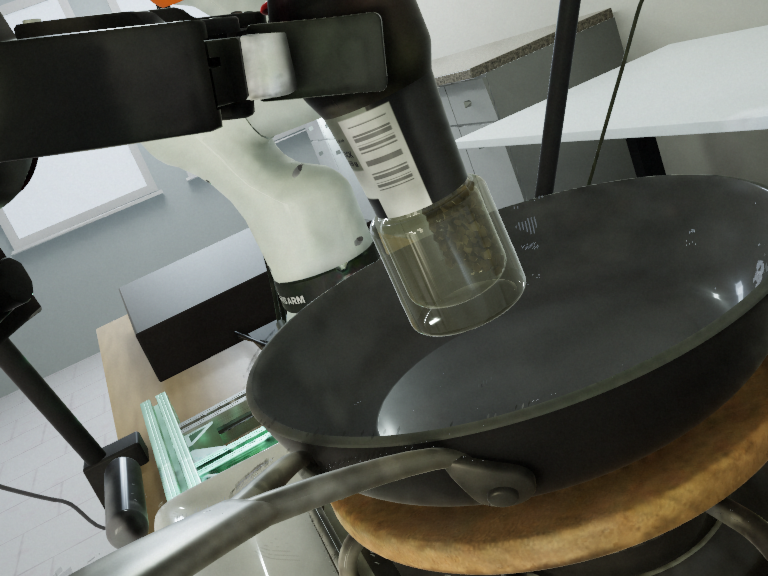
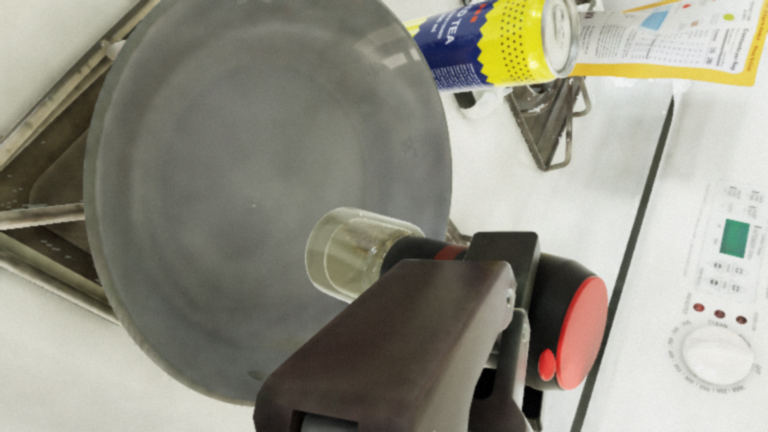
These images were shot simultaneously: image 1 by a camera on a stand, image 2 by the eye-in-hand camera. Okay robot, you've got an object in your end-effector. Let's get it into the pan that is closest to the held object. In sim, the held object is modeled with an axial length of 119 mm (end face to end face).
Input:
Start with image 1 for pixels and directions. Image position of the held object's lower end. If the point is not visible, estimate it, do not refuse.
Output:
(470, 305)
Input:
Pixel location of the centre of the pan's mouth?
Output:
(498, 282)
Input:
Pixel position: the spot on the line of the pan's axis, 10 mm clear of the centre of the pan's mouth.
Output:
(489, 258)
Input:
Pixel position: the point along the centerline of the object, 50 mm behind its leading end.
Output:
(413, 177)
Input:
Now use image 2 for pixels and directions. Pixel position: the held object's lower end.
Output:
(338, 249)
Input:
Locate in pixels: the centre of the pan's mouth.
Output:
(330, 191)
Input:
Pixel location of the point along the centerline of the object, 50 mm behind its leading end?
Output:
(416, 276)
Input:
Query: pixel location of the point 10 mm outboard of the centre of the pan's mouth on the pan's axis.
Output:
(344, 193)
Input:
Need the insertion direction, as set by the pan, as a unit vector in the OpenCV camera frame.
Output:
[-0.73, -0.09, 0.68]
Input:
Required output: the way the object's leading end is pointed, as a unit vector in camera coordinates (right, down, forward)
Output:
[-0.72, -0.18, 0.67]
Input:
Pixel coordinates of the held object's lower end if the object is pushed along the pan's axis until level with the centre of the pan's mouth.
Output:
(332, 247)
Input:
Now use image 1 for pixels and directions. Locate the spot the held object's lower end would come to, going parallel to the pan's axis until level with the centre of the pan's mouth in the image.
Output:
(474, 315)
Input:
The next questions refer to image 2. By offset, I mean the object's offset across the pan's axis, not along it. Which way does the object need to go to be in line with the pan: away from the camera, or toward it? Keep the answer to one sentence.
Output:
It needs to go toward the camera.
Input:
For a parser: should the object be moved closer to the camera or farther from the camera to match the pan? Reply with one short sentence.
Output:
It should be moved closer to the camera.
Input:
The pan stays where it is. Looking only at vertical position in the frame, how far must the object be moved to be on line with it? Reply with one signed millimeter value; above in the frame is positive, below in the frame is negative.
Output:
+27 mm
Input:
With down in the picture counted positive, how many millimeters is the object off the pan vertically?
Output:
27 mm
